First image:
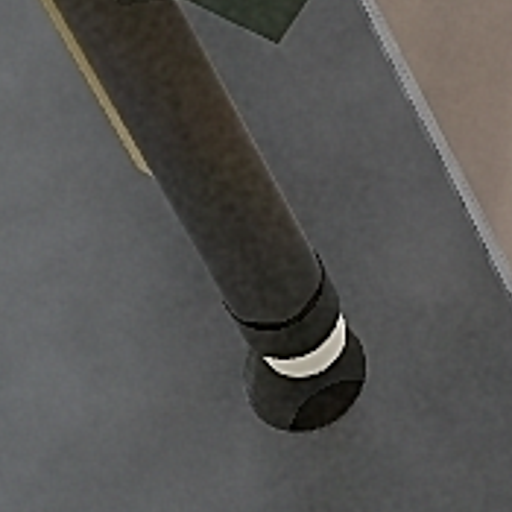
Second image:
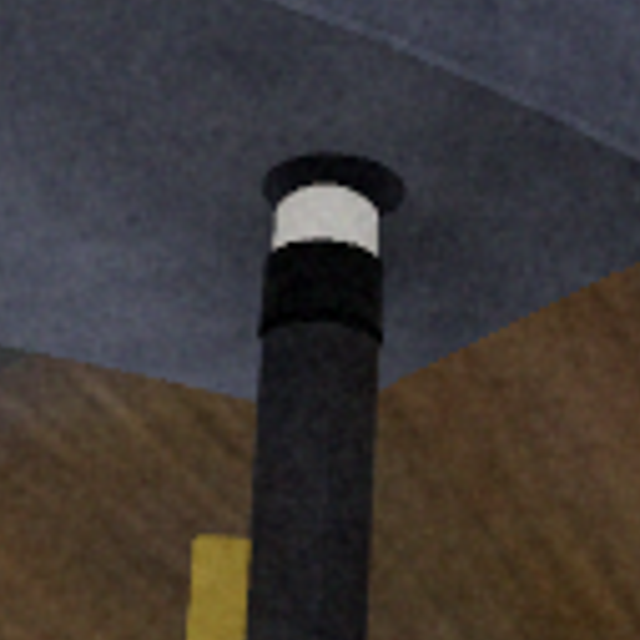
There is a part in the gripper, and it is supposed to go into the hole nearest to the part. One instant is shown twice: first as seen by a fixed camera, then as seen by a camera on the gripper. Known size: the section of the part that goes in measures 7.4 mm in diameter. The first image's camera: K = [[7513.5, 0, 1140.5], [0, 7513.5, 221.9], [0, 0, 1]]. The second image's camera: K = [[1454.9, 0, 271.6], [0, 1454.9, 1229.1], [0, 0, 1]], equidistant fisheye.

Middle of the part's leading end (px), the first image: [305, 341]
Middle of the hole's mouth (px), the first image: [304, 373]
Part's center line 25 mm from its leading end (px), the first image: [221, 190]
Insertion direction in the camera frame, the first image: [0.15, 0.38, 0.91]
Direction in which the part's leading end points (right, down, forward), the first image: [0.13, 0.42, 0.90]
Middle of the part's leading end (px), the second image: [327, 205]
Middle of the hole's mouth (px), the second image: [333, 189]
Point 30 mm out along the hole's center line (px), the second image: [314, 619]
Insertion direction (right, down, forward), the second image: [0.05, -0.99, -0.16]
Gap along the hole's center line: 2.2 mm
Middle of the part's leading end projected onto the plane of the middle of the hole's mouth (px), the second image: [328, 177]
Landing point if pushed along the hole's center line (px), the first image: [313, 352]

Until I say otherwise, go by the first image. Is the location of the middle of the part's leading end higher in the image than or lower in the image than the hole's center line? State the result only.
Higher

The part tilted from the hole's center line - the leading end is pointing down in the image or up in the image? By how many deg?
2 deg down

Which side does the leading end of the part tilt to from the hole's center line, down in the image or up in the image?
Down

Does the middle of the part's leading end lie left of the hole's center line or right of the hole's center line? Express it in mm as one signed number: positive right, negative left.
0.6

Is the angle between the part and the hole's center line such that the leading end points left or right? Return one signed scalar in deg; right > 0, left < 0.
-1

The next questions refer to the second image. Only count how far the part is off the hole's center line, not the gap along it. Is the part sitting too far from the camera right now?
No

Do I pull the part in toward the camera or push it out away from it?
Push it out away from the camera, 1.6 mm.
